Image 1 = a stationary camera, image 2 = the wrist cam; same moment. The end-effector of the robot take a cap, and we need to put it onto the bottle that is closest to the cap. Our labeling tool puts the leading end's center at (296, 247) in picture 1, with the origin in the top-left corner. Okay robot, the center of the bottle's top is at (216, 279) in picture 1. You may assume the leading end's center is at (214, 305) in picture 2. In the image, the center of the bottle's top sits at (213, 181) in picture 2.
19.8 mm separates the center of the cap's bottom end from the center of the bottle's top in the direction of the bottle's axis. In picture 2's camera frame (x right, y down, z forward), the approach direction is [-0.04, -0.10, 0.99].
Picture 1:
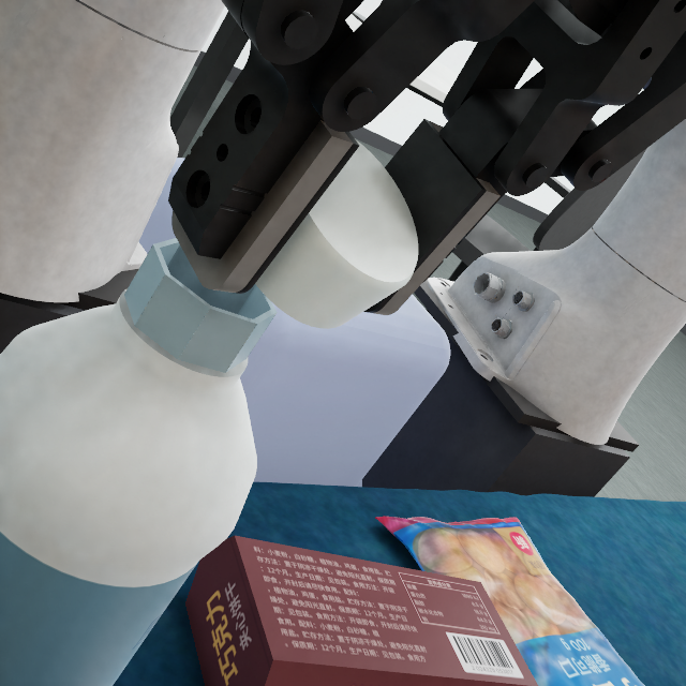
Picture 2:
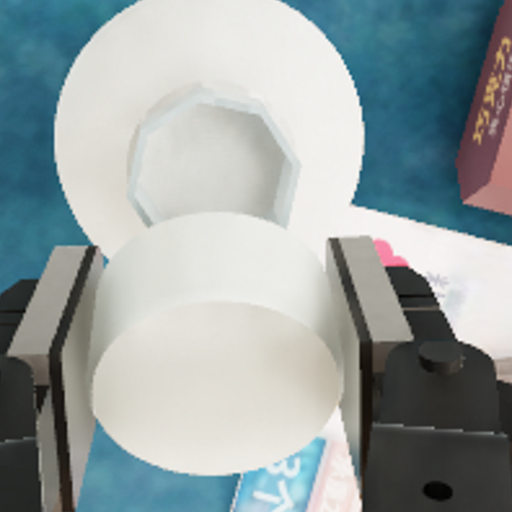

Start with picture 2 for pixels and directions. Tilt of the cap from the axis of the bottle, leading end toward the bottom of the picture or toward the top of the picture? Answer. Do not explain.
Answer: up
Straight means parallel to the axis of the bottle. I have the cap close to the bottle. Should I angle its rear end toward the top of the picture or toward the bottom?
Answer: Top
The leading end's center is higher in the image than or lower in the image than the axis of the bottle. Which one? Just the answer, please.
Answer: lower
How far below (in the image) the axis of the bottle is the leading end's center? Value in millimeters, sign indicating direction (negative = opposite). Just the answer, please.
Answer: 15.6
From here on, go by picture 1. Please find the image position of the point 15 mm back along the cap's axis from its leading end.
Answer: (349, 209)
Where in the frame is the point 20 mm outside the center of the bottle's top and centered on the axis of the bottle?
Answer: (262, 204)
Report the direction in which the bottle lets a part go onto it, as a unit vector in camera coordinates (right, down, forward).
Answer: [-0.54, 0.76, 0.37]
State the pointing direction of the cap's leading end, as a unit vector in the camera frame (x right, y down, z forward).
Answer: [-0.70, 0.42, 0.57]
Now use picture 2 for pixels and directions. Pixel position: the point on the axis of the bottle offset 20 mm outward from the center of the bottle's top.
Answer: (216, 206)
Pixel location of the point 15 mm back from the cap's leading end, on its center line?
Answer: (216, 380)
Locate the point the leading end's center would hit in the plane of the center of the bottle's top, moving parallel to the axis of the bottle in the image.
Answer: (211, 269)
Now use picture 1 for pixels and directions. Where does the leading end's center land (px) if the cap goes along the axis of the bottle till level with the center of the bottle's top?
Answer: (247, 323)
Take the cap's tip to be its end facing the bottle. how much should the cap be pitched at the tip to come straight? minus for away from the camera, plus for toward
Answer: +19°
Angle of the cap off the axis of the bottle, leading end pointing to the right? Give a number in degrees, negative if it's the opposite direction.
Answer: -17
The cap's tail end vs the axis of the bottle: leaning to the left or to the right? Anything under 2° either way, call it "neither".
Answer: right
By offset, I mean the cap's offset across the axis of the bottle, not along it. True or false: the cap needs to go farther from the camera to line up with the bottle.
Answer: True
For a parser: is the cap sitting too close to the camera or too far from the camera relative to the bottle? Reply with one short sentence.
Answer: It is too close to the camera.
